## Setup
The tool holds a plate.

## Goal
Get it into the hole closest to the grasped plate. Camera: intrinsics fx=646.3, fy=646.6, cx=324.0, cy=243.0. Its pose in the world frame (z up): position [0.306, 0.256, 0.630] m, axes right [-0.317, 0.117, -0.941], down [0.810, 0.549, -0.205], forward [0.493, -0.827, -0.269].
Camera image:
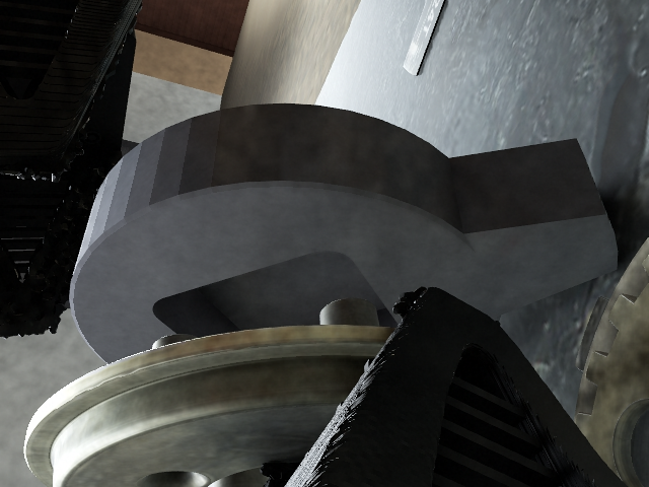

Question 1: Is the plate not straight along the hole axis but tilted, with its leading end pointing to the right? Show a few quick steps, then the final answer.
Leading end at (288, 365)
20 mm back along its center line: (293, 446)
If it were straight, that would be at (286, 445)
The difference has a component of 6.8 px to the right
At about 4.46 px/mm, that's 6.8 / 4.46 = 1.5 mm
Its tail end leans asin(1.5 / 20) = 4° that way, so its leading end points to the left
=> No
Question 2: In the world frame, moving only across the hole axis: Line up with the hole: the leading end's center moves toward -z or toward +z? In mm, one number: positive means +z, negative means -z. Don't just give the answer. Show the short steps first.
Move to the right ≈ -0.1 mm, along [-0.27, 0.09, -0.96]
Move further from the camera ≈ 6.2 mm, along [0.91, -0.30, -0.28]
z: -0.1 × -0.96 + 6.2 × -0.28 = -1.6 mm
=> -1.6
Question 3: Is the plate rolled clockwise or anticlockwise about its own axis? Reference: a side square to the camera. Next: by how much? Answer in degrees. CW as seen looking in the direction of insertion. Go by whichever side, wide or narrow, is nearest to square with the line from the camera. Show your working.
Across its leading end, its midline runs from (190, 384) to (390, 345)
Square to the camera, that would run from (182, 372) to (391, 357)
So it's rolled about 15° anticlockwise
=> Anticlockwise, 15 deg
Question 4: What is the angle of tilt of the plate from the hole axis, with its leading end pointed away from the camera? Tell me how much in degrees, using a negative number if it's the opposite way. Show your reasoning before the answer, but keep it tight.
If it were straight, the plate would be seen about 61° from end-on
It's seen about 64° from end-on
Its tail end leans 64 - 61 = 3° further from the camera, so its leading end points nearer to the camera
=> -3
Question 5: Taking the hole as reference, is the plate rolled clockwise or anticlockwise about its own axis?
Clockwise
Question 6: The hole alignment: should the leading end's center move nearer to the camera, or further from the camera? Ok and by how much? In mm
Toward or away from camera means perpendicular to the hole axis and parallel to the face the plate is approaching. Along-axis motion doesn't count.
Further, 6.2 mm
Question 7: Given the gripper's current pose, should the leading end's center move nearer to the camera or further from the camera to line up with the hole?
Further
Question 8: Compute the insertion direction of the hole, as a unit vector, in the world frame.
[-0.31, -0.95, 0.00]
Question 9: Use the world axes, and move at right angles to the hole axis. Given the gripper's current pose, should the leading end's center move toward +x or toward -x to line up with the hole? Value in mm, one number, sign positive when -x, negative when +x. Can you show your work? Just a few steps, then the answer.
Move to the right ≈ -0.1 mm, along [-0.27, 0.09, -0.96]
Move further from the camera ≈ 6.2 mm, along [0.91, -0.30, -0.28]
x: -0.1 × -0.27 + 6.2 × 0.91 = 5.7 mm
=> -5.7
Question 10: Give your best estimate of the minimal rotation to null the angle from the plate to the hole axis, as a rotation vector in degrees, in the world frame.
[5, -2, 1]
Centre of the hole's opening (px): (288, 331)
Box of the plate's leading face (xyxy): [142, 291, 406, 419]
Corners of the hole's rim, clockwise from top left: (140, 304), (340, 244), (419, 354), (251, 393)
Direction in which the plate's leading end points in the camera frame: [-0.09, -0.80, 0.59]
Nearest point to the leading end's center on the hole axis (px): (287, 377)
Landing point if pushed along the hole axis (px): (289, 318)
